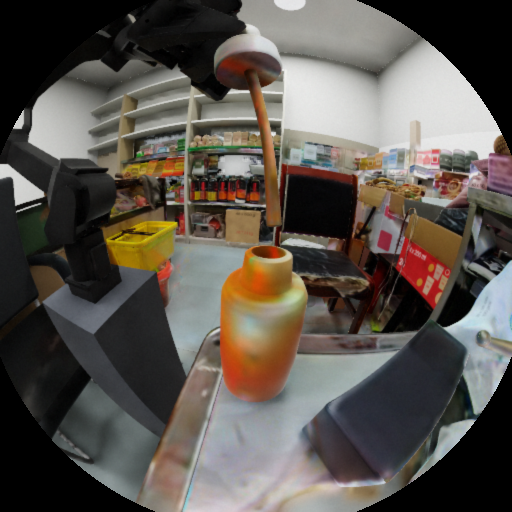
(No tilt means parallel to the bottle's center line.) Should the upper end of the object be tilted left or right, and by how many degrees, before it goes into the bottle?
Right, 11 degrees

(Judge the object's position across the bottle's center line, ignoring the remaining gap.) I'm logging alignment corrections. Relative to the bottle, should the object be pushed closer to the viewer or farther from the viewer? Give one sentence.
It should be pushed closer to the viewer.

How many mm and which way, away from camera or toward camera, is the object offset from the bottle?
8 mm away from the camera.

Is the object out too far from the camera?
Yes

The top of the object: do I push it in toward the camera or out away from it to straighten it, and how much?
In toward the camera, 11 degrees

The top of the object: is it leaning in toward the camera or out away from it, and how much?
Out away from the camera, 11 degrees

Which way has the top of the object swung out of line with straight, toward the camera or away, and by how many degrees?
Away from the camera, 11°

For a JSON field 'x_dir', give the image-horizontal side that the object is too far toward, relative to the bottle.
right
